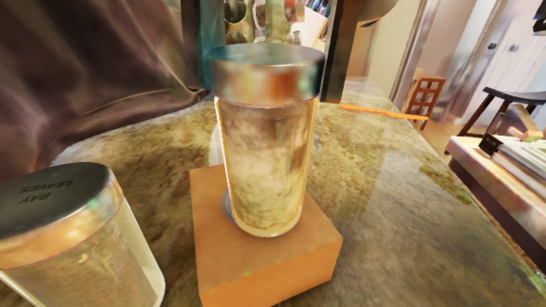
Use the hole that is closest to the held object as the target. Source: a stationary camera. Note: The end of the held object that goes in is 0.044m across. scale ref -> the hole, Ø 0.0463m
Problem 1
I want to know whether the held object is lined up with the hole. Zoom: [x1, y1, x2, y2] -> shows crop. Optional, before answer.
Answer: [70, 7, 370, 307]
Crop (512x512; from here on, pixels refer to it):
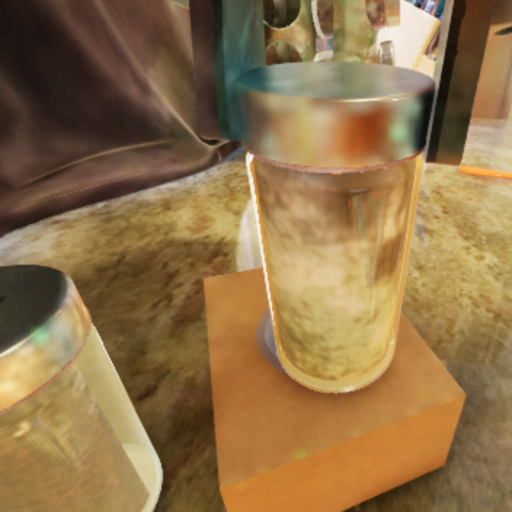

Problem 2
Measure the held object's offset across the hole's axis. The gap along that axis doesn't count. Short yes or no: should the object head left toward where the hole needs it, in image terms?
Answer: Yes

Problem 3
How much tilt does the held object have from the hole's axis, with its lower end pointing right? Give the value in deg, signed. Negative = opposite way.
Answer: 0

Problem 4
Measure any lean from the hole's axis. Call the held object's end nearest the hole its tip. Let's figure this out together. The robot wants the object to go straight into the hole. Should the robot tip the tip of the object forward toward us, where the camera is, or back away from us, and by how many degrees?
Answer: Forward toward us, 5 degrees.

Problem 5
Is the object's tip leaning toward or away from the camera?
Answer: It's leaning away from the camera.

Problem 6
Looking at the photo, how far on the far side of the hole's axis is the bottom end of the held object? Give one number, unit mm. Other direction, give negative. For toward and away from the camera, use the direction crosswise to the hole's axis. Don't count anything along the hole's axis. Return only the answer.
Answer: -13

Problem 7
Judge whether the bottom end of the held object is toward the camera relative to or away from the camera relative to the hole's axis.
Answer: toward
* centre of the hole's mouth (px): (322, 326)
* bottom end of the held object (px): (336, 342)
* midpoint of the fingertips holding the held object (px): (330, 156)
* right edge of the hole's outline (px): (377, 325)
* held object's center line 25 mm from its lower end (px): (335, 294)
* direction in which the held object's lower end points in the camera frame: [-0.02, 0.81, 0.59]
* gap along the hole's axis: 4 mm
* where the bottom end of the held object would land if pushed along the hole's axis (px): (335, 350)
